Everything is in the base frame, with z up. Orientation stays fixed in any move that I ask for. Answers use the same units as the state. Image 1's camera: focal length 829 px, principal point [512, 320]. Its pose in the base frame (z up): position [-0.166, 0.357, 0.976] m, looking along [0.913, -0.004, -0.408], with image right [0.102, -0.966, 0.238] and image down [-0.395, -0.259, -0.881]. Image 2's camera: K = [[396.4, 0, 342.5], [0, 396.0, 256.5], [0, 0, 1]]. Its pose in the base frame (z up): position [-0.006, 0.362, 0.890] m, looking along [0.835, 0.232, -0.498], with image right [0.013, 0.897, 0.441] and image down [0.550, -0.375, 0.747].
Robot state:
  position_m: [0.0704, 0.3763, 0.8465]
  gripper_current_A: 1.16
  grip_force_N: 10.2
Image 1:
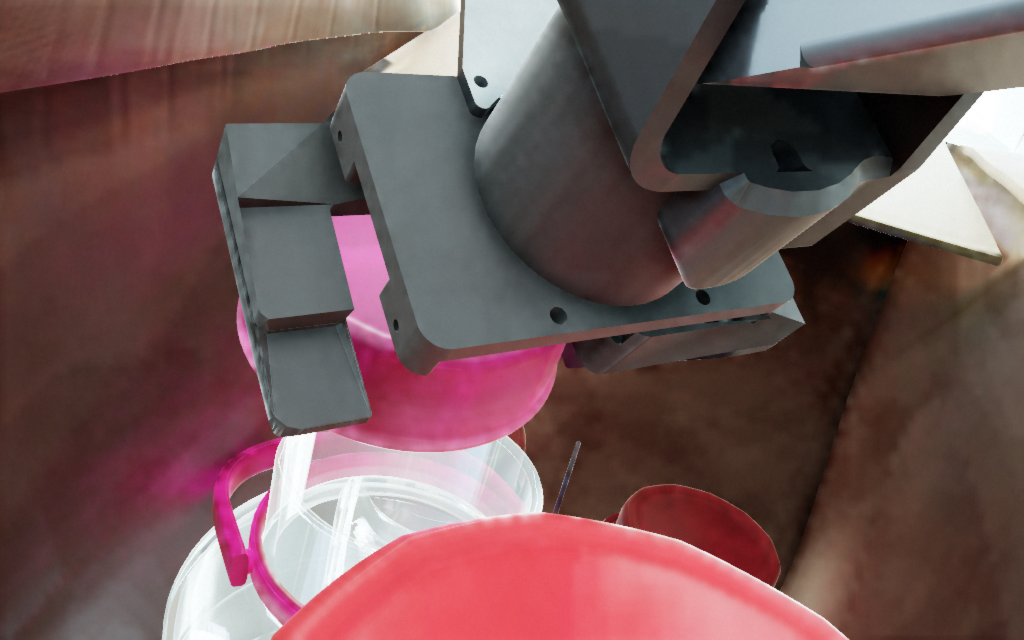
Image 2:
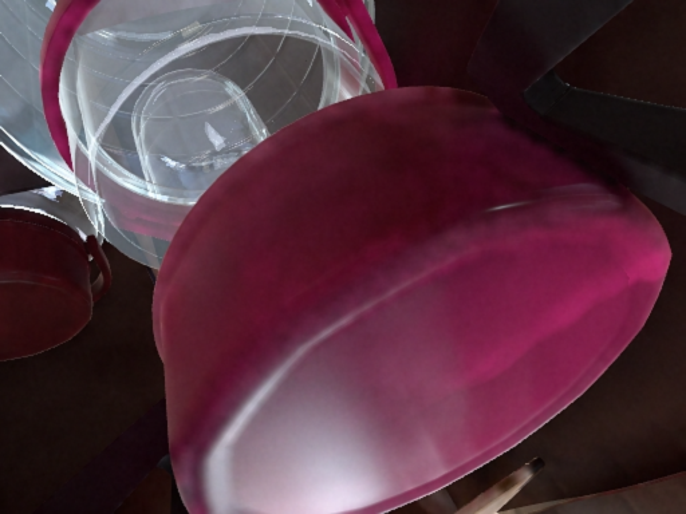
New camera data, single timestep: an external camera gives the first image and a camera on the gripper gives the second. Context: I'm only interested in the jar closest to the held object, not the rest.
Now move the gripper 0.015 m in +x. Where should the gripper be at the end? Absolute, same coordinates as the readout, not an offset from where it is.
[0.0854, 0.3763, 0.8465]
